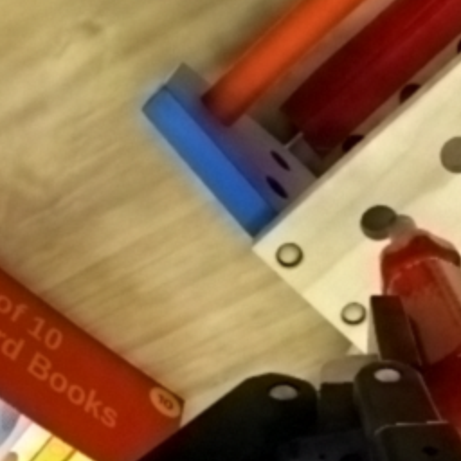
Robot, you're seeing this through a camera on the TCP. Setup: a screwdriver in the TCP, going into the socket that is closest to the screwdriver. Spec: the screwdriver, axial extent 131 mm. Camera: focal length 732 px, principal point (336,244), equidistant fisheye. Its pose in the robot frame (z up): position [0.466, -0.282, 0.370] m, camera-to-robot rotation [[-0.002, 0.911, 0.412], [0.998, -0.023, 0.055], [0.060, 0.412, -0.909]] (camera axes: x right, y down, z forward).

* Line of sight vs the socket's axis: 24°
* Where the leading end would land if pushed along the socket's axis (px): (392,203)

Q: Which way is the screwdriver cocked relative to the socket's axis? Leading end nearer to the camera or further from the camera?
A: Further

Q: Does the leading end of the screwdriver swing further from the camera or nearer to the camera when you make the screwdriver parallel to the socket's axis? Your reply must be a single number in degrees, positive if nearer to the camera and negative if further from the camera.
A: 6
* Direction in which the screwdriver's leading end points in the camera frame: [-0.04, -0.31, 0.95]
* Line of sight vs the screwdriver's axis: 18°
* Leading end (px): (397,219)

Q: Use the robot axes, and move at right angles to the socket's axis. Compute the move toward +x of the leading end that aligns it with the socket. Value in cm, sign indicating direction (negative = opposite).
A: 0.83

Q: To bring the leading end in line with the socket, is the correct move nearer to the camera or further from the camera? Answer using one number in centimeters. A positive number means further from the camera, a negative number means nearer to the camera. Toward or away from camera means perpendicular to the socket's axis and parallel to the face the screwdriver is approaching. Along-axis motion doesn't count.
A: 0.64

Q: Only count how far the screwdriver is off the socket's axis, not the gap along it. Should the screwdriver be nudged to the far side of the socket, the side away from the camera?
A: Yes

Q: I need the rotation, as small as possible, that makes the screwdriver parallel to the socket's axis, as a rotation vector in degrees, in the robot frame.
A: [-1, 6, 0]
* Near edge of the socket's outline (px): (374,206)

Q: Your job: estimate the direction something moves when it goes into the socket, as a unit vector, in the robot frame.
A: [0.00, 0.00, -1.00]
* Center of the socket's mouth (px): (379,223)
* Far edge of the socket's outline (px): (385,239)
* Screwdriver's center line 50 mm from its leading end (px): (416,266)
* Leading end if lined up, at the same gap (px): (384,240)
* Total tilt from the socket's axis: 6°
